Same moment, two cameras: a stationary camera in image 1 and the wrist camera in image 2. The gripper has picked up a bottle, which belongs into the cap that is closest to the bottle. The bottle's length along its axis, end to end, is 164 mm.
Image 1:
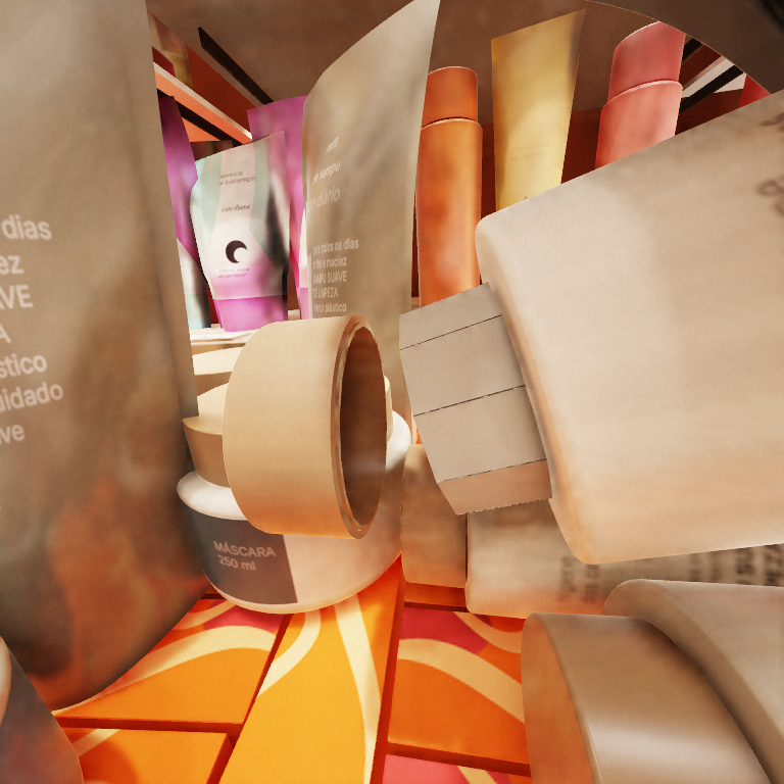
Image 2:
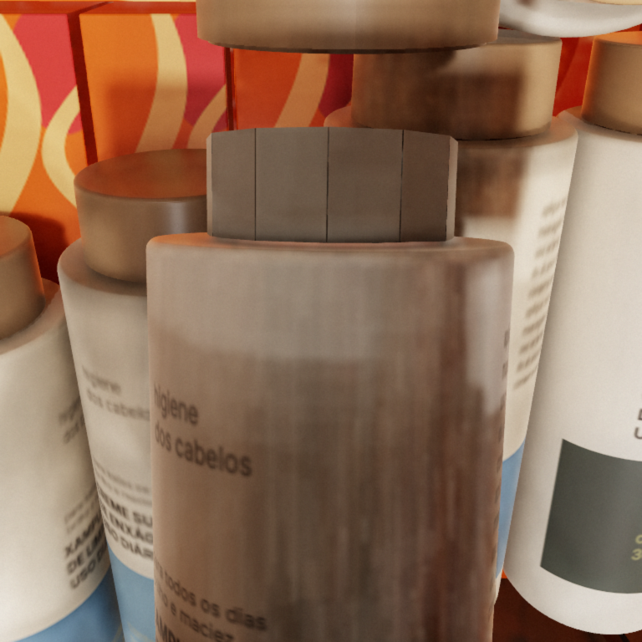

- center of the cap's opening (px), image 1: [370, 423]
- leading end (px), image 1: [436, 409]
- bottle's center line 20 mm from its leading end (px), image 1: [543, 381]
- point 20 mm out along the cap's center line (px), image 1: [464, 422]
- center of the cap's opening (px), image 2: [346, 39]
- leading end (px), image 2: [331, 139]
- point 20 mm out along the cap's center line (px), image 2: [344, 167]
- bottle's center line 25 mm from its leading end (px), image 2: [328, 295]
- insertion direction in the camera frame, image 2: [0.00, -0.90, -0.44]
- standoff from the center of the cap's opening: 14.4 mm
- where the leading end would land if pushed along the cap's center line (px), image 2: [332, 42]
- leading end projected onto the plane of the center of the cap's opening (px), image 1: [365, 411]
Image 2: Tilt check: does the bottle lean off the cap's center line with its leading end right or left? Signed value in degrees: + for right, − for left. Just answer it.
0
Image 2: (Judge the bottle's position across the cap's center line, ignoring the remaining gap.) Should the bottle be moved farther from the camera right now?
Yes
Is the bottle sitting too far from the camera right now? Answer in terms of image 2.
No
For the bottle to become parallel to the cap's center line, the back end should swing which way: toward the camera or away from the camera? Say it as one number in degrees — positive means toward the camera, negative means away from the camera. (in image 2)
-16
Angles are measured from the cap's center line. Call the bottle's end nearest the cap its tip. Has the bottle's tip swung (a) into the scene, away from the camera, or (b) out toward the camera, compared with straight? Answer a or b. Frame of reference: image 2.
a
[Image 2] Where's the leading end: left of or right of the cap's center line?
left
